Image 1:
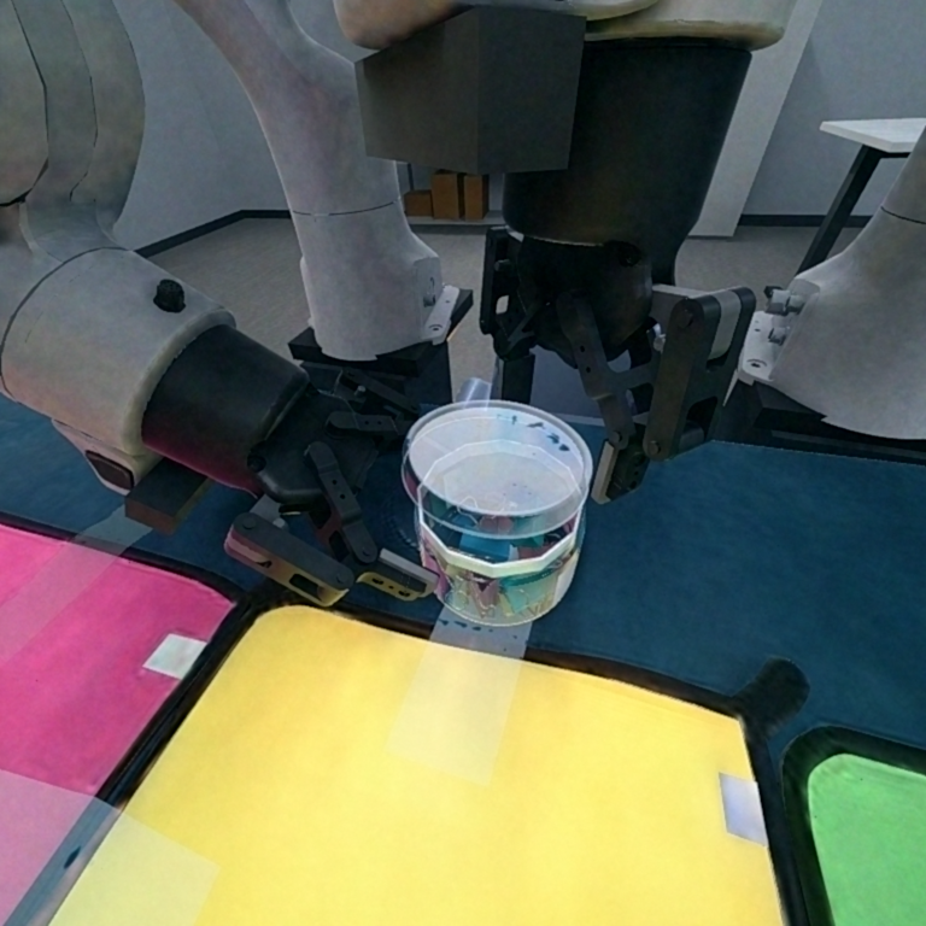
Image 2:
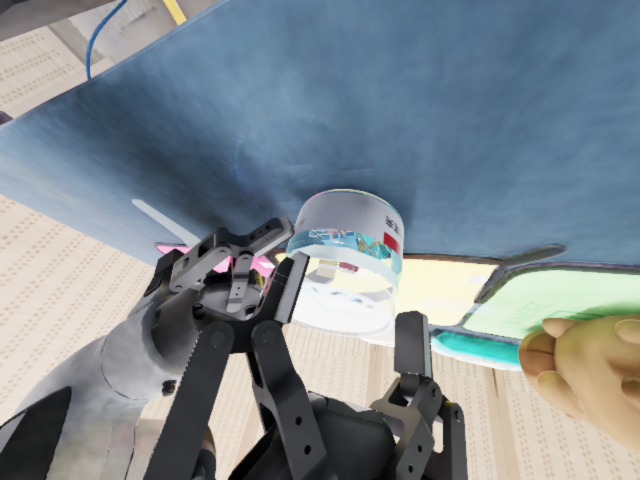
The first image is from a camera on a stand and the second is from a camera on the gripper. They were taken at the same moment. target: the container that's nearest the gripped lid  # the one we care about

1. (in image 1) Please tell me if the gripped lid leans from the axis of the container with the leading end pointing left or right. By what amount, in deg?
Left, 5 degrees

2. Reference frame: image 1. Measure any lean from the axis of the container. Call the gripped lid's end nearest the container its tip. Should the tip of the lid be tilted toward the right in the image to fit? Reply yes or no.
yes

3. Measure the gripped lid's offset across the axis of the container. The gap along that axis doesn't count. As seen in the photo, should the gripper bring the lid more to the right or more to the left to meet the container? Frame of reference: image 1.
It should bring it more to the right.

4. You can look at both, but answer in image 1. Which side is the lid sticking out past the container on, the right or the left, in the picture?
left

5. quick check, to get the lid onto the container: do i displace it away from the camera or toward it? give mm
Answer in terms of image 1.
toward the camera, 7 mm

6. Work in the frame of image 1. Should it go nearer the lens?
Yes

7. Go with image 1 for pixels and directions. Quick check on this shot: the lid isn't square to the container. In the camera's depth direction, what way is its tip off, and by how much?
Toward the camera, 6°

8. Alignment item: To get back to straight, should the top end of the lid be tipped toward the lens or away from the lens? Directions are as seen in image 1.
The top end should be tipped 6° toward the lens.
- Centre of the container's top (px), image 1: (499, 493)
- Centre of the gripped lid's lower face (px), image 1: (494, 467)
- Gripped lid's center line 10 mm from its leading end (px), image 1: (496, 453)
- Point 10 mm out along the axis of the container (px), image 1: (499, 481)
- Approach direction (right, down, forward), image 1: [0.05, 0.71, 0.70]
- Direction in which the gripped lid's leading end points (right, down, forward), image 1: [-0.05, 0.77, 0.63]
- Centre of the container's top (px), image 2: (337, 284)
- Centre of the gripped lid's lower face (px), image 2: (327, 298)
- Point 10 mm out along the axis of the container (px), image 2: (335, 295)
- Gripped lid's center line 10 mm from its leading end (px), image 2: (325, 310)
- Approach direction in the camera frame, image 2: [0.23, -0.84, 0.50]
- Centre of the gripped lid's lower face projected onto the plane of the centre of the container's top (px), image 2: (331, 281)
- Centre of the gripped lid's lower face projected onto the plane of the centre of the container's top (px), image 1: (494, 484)
